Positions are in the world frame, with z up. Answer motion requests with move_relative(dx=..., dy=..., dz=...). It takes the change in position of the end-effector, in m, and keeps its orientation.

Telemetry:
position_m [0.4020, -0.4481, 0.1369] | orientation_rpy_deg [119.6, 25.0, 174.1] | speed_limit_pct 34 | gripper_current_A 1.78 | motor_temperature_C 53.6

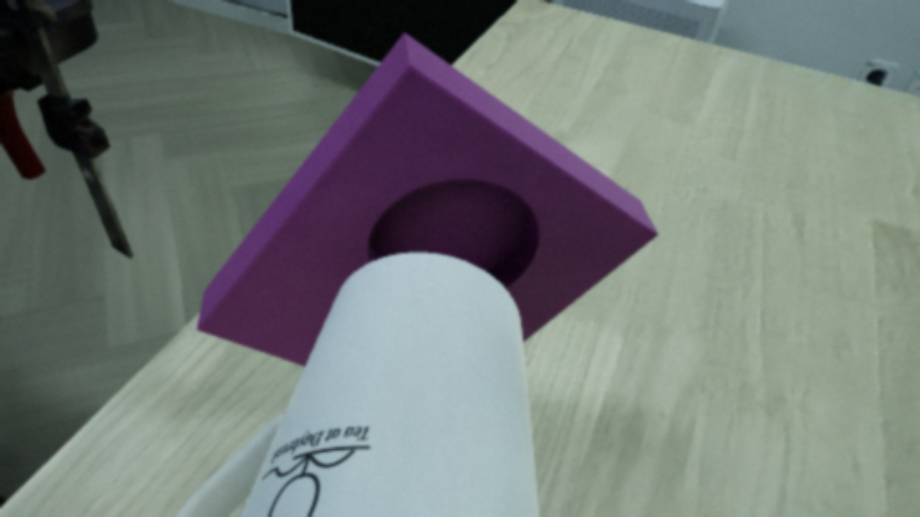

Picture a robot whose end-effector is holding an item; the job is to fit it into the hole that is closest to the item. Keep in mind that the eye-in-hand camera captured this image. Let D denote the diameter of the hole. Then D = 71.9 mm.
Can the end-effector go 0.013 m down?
move_relative(dx=0.0000, dy=0.0000, dz=-0.0130)
